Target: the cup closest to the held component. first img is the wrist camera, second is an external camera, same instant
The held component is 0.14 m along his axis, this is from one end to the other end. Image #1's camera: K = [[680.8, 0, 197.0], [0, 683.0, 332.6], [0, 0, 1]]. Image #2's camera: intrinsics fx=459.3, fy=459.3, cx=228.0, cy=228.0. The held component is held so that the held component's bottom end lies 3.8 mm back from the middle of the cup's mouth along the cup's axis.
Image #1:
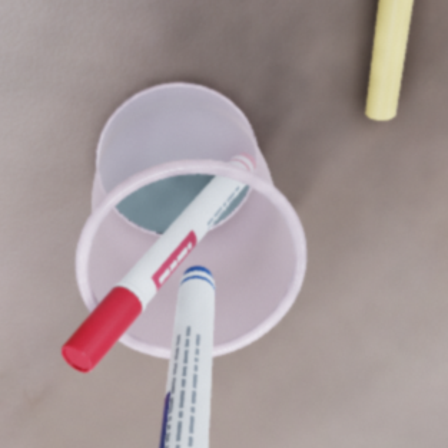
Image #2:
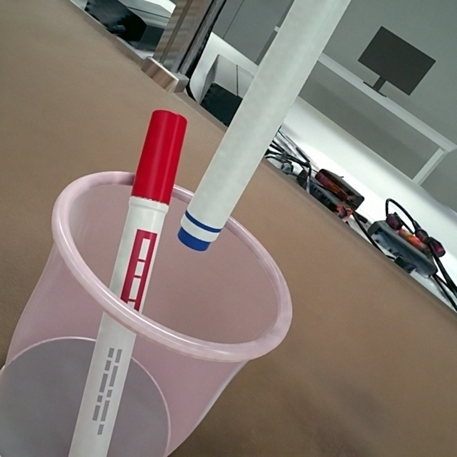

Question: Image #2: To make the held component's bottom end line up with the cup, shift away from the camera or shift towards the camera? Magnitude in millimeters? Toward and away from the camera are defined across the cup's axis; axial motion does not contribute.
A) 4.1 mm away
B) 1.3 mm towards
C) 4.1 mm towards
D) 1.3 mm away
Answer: D
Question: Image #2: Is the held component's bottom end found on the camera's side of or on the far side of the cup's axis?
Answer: camera's side
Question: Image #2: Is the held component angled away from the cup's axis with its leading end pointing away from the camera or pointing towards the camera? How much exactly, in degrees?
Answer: towards, 8°
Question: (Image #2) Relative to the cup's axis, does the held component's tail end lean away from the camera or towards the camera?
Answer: away
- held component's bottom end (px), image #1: (197, 277)
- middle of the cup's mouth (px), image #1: (193, 272)
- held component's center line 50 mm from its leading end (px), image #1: (190, 366)
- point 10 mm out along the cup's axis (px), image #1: (195, 287)
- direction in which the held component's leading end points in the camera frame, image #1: [0.05, -0.63, 0.77]
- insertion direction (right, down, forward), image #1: [-0.10, -0.61, 0.78]
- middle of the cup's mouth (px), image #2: (186, 247)
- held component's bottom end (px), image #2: (191, 242)
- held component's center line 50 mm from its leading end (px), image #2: (264, 107)
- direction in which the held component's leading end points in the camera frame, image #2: [-0.47, 0.83, 0.31]
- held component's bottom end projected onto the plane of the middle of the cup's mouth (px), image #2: (186, 250)
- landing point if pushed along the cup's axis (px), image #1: (196, 272)
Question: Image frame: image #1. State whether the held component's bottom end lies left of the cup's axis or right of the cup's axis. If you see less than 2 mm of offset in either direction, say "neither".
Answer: neither
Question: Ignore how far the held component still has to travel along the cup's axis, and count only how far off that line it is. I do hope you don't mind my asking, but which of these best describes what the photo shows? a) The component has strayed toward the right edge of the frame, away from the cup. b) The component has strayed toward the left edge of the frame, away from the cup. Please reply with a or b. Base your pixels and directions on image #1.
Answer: a
